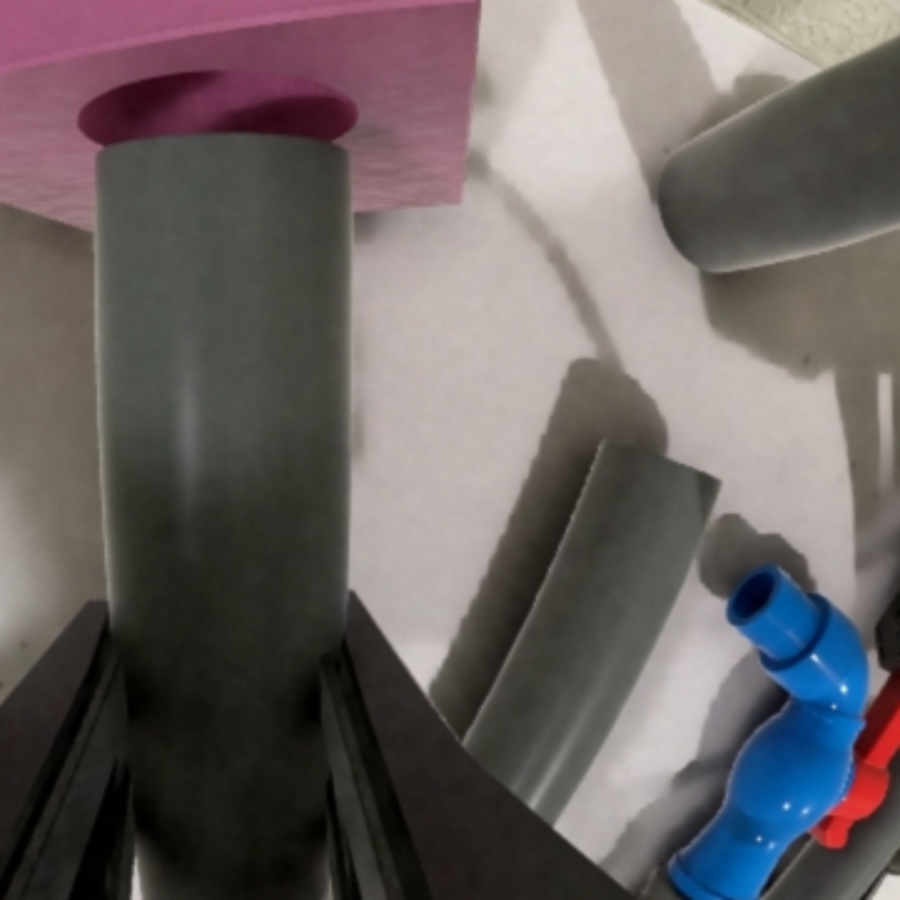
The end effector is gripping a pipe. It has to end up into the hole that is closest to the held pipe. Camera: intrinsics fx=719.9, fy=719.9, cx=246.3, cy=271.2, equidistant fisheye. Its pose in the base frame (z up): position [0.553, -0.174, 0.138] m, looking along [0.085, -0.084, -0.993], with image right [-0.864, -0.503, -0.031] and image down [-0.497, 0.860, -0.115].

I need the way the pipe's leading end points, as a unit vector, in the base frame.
[0.50, -0.86, 0.13]

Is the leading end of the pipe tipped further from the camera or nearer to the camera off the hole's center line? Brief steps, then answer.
If it were straight, the pipe would be seen about 74° from end-on
It's seen about 81° from end-on
Its back end leans 81 - 74 = 7° further from the camera, so its leading end points nearer to the camera
Final answer: nearer

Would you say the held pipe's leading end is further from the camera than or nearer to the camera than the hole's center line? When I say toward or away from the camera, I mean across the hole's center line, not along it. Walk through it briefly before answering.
Leading end at (223, 155), hole at (218, 124)
Gap along the axis ≈ 4.1 mm
Pushed straight in, it lands at (222, 117)
Its miss has a component of 6.9 px nearer to the camera
Scale that way ≈ 3.01 px/mm
Offset = 6.9 / 3.01 = 2.3 mm
Final answer: nearer

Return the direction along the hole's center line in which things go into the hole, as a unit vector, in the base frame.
[0.53, -0.85, 0.00]

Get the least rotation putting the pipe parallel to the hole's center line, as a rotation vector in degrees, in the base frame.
[6, 4, 2]

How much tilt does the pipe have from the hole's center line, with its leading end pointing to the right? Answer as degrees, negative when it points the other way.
1

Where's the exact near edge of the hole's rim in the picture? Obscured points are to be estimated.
(216, 70)

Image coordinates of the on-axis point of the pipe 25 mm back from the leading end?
(225, 396)

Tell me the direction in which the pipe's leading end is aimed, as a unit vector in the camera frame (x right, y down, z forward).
[-0.01, -1.00, -0.01]

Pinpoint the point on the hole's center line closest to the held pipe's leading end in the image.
(218, 161)
